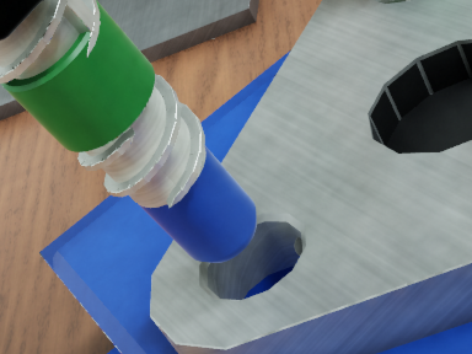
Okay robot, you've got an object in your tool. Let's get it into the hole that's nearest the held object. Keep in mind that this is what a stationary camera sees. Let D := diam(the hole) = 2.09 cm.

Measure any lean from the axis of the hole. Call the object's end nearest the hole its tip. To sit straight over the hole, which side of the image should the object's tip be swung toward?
Left

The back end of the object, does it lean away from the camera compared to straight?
No

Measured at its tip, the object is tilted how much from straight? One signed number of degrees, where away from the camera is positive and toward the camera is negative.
+5°

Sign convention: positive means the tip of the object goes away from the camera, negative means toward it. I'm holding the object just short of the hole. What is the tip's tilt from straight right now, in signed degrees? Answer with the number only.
5

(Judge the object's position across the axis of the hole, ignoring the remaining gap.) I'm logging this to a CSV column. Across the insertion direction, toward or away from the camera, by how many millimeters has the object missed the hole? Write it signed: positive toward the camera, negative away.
4

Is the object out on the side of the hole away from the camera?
No

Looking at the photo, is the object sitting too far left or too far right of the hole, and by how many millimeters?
Too far left, 2 mm
